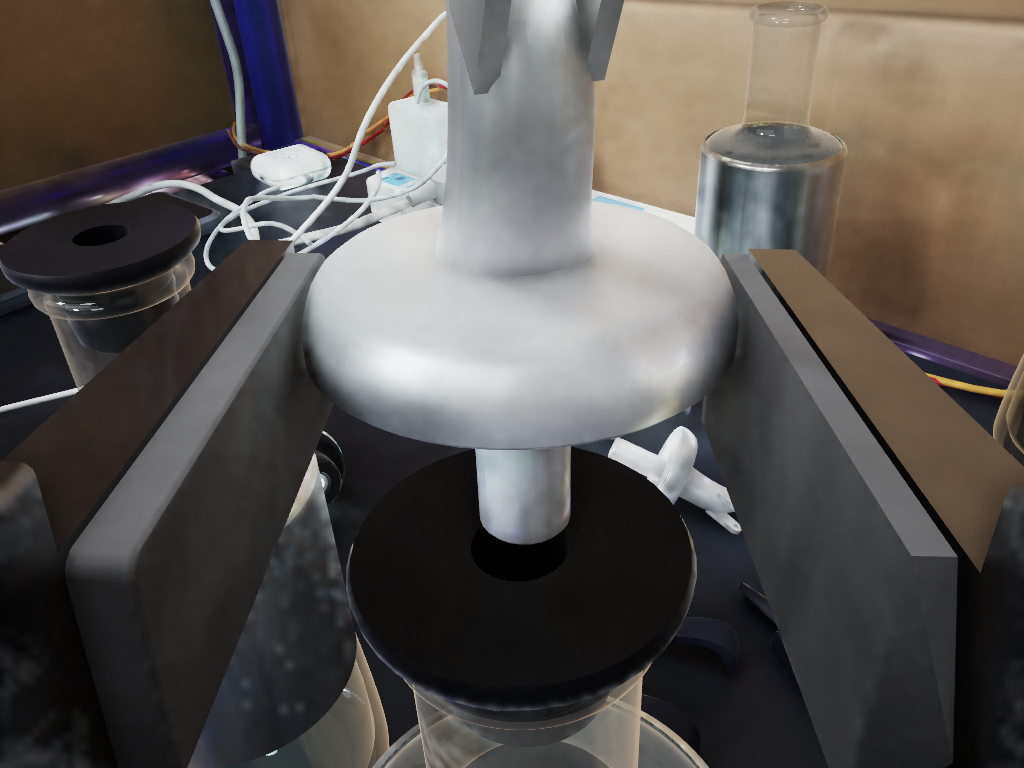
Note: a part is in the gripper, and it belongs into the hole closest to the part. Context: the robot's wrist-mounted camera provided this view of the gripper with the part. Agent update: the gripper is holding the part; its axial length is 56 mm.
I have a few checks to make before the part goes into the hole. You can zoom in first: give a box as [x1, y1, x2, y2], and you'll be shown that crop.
[330, 190, 800, 660]
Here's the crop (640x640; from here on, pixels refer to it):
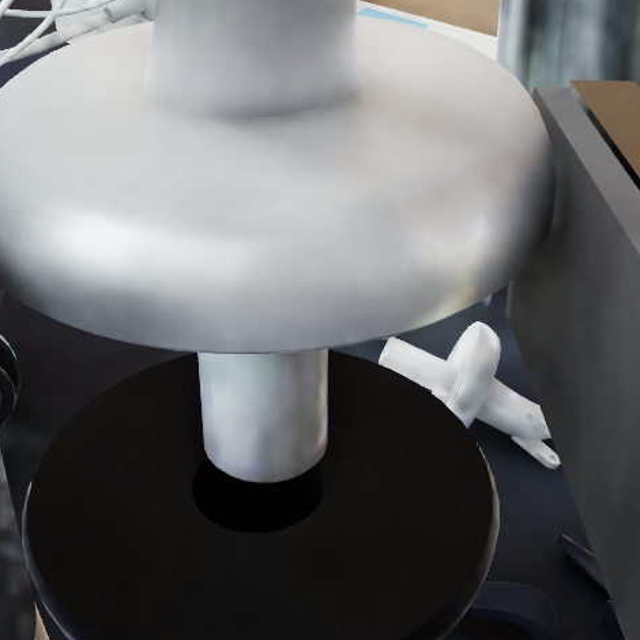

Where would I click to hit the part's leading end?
(265, 447)

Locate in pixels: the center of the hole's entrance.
(258, 484)

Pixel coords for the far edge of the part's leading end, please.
(263, 410)

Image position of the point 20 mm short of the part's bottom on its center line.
(257, 183)

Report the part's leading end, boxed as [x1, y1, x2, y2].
[204, 410, 327, 486]

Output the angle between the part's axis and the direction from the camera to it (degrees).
52

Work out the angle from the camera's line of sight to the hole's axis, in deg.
46

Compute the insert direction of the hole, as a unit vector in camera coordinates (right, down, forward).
[0.05, 0.84, 0.55]

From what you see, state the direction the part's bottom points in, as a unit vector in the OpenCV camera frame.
[0.03, 0.87, 0.48]

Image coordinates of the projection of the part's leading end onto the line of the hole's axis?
(256, 448)

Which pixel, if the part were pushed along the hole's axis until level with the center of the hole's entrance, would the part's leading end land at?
(267, 482)

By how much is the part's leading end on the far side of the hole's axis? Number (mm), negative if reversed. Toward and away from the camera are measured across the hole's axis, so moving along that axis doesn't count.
0.1

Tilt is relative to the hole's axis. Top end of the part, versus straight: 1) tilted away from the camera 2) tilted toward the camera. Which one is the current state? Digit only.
1

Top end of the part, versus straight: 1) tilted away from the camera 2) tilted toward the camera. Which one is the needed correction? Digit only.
2

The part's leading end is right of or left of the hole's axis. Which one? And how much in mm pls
0.7 mm right

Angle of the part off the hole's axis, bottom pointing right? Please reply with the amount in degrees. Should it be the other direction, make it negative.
-1
